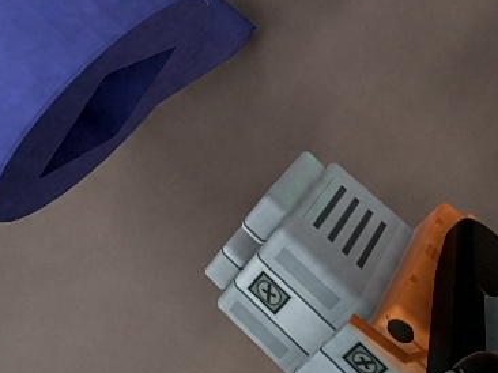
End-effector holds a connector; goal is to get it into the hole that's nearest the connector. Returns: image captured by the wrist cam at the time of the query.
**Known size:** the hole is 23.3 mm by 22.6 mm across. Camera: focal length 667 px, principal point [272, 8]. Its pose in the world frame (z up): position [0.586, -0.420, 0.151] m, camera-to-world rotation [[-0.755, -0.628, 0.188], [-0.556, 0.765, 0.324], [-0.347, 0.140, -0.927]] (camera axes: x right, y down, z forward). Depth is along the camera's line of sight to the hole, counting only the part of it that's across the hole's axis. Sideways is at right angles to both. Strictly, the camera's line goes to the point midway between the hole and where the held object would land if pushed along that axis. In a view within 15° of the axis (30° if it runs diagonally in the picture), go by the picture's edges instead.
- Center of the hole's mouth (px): [111, 109]
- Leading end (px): [254, 210]
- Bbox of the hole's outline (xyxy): [37, 45, 177, 180]
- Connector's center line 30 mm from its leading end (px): [394, 339]
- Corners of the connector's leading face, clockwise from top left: [307, 147], [247, 221], [201, 273], [263, 195]
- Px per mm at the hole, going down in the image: 6.0
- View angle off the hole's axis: 75°
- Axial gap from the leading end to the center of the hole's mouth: 30 mm
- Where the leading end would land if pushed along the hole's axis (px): [130, 96]
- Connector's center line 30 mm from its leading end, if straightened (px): [394, 338]
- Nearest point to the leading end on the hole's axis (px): [239, 227]
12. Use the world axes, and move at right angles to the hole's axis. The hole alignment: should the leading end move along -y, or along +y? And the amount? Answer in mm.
+y, 1 mm
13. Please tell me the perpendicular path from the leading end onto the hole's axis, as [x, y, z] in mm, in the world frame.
[0.0, 1.5, 4.6]
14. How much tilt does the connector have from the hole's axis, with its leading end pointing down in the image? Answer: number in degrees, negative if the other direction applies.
0
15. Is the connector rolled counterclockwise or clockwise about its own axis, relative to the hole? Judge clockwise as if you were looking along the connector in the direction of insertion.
Counterclockwise
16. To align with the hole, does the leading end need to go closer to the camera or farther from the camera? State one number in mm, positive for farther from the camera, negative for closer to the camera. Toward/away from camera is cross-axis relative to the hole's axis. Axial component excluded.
-3
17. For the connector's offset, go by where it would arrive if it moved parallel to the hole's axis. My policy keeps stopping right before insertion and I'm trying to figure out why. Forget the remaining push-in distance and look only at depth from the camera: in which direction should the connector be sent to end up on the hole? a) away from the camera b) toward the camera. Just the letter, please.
b
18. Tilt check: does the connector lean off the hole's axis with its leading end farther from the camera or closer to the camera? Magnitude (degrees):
Farther, 1°
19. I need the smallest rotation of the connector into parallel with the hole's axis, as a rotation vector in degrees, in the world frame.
[0, -1, 0]
